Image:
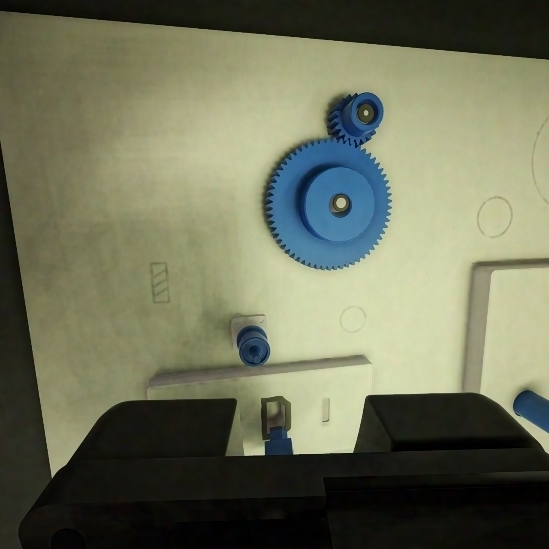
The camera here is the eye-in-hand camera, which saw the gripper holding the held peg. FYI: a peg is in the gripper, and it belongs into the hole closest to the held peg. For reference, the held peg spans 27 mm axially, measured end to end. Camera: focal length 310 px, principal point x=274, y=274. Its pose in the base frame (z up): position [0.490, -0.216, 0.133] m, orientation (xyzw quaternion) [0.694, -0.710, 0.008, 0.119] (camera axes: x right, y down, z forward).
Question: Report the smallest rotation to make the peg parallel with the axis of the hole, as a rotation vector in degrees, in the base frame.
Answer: [9, 8, 0]

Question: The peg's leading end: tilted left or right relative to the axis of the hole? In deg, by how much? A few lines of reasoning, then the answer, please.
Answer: Leading end at x=280, y=439
10 mm back along its center line: x=281, y=456
If it were straight, that would be at x=284, y=454
The difference has a component of 4.0 px left
At about 2.18 px/mm, that's 4.0 / 2.18 = 1.8 mm
Its back end leans asin(1.8 / 10) = 10° that way, so its leading end points right
Answer: right, 10 deg

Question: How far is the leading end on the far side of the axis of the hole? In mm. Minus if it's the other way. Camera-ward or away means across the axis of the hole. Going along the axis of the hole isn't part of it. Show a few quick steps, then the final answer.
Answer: Leading end at x=280, y=439, hole at x=276, y=417
Gap along the axis ≈ 9.4 mm
Pushed straight in, it lands at x=276, y=427
Its miss has a component of 9.4 px farther from the camera
Scale that way ≈ 1.7 px/mm
Offset = 9.4 / 1.7 = 5.5 mm
Answer: 5.5

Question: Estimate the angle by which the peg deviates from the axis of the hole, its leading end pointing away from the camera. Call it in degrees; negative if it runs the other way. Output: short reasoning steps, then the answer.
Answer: If it were straight, the peg would be seen about 39° from end-on
It's seen about 45° from end-on
Its back end leans 45 - 39 = 6° farther from the camera, so its leading end points closer to the camera
Answer: -6

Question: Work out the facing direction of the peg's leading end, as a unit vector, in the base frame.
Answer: [0.14, -0.15, -0.98]

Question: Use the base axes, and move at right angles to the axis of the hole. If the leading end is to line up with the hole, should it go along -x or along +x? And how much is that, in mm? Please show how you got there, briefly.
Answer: Move right ≈ 1.2 mm, along [0.25, -0.97, 0.00]
Move farther from the camera ≈ -5.5 mm, along [-0.97, -0.25, 0.00]
x: 1.2 × 0.25 + -5.5 × -0.97 = 5.6 mm
Answer: +x, 5.6 mm
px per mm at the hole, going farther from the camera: 1.7
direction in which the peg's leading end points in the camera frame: [-0.03, -0.29, 0.96]
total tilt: 12 deg
